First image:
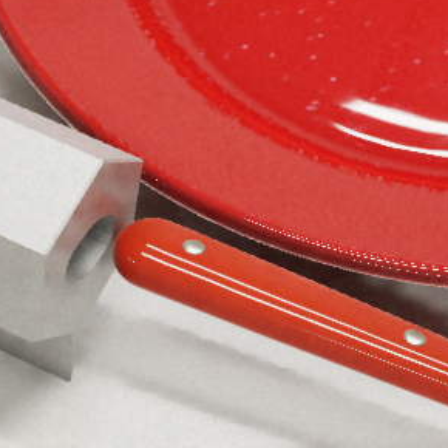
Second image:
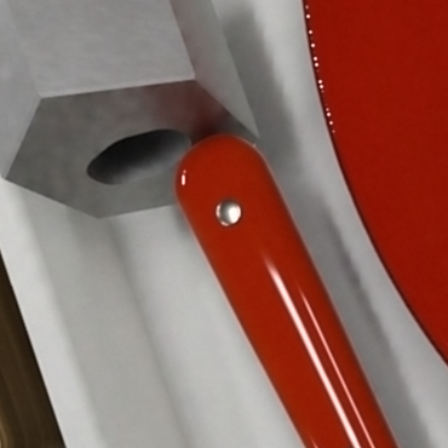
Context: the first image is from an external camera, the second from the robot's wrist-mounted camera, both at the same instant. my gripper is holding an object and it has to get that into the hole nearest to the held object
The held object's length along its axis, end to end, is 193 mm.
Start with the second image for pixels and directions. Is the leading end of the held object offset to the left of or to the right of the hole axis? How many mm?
right, 11.9 mm
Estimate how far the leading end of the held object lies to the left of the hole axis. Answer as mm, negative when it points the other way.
-11.9
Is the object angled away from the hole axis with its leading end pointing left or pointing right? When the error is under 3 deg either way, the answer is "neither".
left
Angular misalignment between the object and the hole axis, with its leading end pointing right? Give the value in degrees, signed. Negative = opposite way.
-6
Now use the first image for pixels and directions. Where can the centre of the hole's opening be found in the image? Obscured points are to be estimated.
x=90, y=249
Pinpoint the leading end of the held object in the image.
x=116, y=238
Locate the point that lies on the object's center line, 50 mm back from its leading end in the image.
x=333, y=325
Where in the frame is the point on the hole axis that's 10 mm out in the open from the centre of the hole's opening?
x=132, y=268
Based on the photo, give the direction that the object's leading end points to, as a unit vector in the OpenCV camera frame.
[-0.93, -0.36, 0.12]
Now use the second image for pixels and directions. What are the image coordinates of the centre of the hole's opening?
x=140, y=158
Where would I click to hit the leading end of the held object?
x=203, y=143
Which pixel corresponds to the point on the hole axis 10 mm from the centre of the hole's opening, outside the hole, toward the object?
x=156, y=207
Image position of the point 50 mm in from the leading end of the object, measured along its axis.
x=317, y=378
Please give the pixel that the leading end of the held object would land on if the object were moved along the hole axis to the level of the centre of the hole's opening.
x=203, y=141
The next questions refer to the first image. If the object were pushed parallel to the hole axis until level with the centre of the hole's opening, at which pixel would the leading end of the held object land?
x=114, y=238
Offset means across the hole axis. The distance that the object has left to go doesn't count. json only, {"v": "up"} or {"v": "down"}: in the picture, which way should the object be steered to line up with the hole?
{"v": "down"}
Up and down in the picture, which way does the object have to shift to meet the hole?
Down
